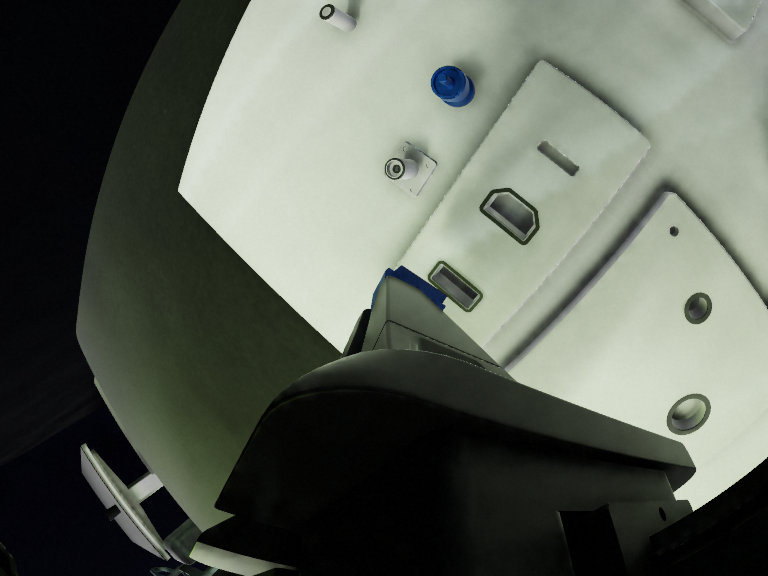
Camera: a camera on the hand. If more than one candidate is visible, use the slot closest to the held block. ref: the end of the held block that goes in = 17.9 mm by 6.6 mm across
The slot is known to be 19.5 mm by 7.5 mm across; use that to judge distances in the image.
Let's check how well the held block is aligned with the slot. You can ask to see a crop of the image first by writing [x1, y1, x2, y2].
[370, 190, 500, 320]
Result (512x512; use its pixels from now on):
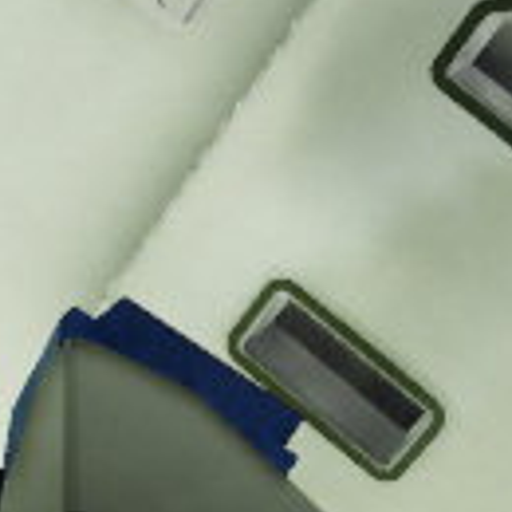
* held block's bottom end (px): (195, 385)
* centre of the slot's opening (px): (334, 381)
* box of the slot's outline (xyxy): [240, 292, 430, 468]
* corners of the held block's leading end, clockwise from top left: (124, 294), (305, 416), (265, 475), (89, 356)
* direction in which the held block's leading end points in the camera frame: [0.40, -0.34, 0.85]
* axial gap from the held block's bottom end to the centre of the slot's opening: 29.1 mm
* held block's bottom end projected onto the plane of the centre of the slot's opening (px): (294, 302)
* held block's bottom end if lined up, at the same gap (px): (244, 480)

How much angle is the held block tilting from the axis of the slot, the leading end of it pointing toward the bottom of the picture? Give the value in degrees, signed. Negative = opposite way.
-3

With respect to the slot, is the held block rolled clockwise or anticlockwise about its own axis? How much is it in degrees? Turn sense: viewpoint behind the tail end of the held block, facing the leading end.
anticlockwise, 5 deg

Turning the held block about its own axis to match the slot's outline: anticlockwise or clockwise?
clockwise

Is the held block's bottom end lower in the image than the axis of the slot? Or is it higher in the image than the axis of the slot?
higher

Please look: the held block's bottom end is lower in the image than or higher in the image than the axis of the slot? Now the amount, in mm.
higher, 7.7 mm

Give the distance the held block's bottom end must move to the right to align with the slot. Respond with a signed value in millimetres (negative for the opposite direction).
4.6

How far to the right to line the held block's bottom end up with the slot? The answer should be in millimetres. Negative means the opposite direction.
4.6
